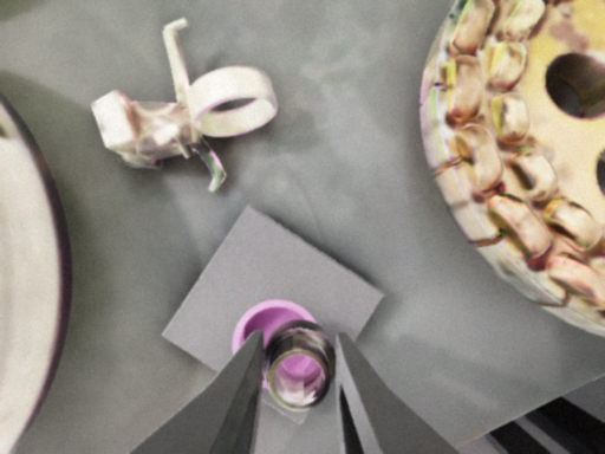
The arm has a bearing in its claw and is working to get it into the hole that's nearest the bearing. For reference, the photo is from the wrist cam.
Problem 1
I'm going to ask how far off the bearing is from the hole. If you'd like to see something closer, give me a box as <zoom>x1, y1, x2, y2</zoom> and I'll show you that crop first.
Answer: <zoom>180, 200, 400, 420</zoom>
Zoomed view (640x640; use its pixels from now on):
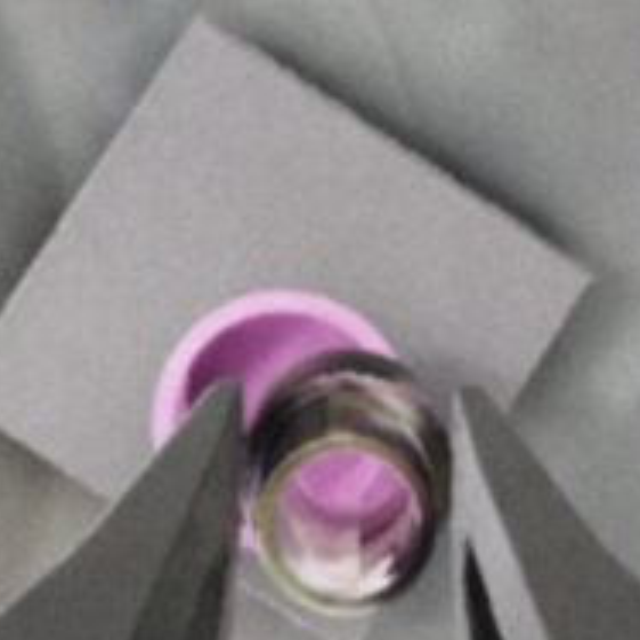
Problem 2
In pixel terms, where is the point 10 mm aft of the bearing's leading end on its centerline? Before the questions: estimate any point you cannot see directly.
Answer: (346, 485)
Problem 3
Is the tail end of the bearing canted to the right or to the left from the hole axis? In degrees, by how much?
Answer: 1.4° left
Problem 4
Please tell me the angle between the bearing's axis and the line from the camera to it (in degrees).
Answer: 21.9
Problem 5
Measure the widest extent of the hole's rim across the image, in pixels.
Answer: 222
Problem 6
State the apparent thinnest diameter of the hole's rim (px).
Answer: 217
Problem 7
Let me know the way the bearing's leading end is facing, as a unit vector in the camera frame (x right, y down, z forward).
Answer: [0.00, -0.01, 1.00]
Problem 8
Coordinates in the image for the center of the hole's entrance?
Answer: (282, 421)
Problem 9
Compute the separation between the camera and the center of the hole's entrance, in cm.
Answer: 13.6 cm
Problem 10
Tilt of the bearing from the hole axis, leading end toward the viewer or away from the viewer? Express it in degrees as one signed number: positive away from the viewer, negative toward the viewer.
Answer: -1.4
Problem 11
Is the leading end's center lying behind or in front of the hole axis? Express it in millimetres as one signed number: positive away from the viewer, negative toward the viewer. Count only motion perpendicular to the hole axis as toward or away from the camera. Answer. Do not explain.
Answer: -2.2
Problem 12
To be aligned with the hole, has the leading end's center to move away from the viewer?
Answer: Yes
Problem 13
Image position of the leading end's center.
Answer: (347, 448)
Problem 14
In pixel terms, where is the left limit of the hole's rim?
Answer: (172, 416)
